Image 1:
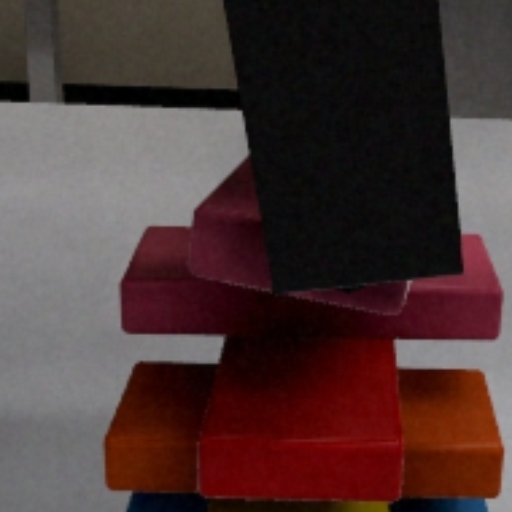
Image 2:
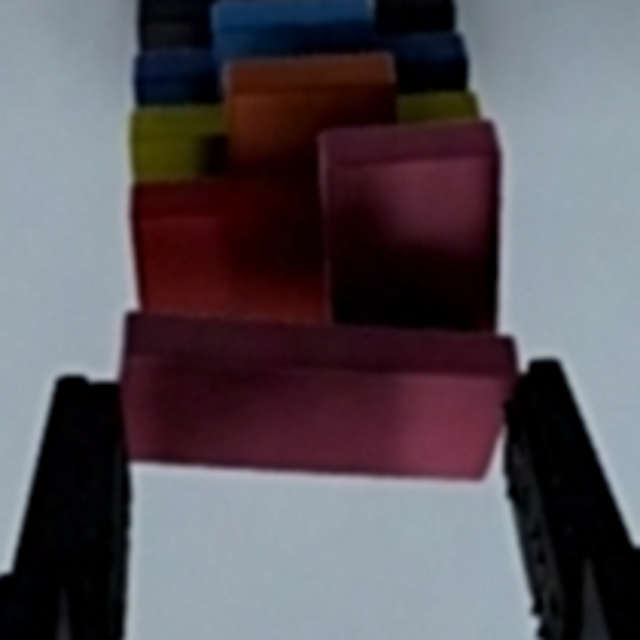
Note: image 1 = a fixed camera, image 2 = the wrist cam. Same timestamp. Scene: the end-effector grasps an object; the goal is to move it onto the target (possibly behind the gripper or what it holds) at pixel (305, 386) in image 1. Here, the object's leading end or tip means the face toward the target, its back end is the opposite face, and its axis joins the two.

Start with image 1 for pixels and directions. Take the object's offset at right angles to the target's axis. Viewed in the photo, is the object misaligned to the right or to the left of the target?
Right

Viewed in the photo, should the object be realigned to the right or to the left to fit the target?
Left

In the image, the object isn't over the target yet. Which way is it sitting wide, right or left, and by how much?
Right, 2.6 mm

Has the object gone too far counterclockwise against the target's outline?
No

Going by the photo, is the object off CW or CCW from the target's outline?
It's off 9.4° CW.

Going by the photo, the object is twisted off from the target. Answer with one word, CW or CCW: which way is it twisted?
CW

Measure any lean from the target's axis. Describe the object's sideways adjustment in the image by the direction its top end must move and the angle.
Left, 6.3°

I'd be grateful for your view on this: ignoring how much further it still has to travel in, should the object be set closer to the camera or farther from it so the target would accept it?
closer

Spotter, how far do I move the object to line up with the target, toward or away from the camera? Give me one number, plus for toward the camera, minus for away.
+8.2 mm

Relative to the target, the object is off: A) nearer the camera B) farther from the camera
B
